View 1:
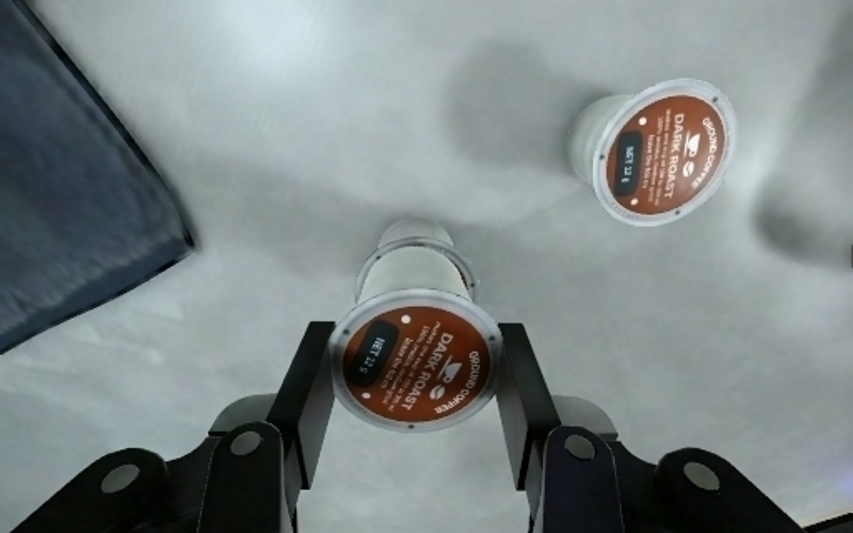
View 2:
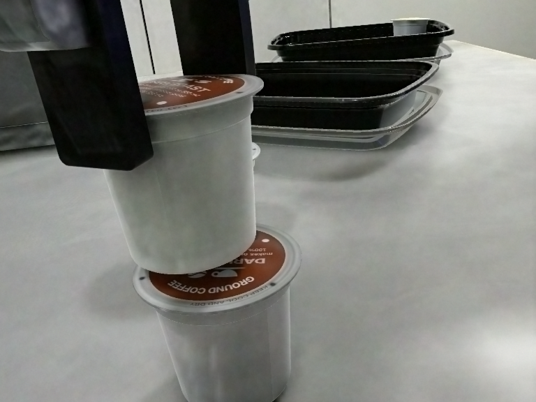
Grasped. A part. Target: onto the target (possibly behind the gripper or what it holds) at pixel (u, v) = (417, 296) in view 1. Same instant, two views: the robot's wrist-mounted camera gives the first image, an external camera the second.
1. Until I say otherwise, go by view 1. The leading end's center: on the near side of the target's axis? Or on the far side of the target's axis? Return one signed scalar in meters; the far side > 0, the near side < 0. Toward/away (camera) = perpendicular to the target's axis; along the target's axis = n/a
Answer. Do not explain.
-0.006
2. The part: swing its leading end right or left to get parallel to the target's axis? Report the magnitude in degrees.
0 degrees
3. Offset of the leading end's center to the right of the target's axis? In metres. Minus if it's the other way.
-0.001
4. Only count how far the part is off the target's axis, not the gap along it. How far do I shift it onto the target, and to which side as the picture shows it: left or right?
1 mm to the right
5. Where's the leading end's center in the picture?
(413, 290)
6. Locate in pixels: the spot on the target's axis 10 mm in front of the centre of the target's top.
(418, 310)
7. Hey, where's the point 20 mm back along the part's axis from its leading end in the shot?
(415, 319)
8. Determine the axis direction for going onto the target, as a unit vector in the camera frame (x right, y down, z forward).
[-0.04, -0.44, 0.90]
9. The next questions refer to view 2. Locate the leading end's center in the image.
(194, 242)
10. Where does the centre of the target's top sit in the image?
(217, 257)
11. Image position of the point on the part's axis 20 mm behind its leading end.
(183, 179)
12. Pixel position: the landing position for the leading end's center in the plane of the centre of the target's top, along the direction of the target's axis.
(197, 257)
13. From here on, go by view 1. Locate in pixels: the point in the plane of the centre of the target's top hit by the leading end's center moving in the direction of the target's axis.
(413, 283)
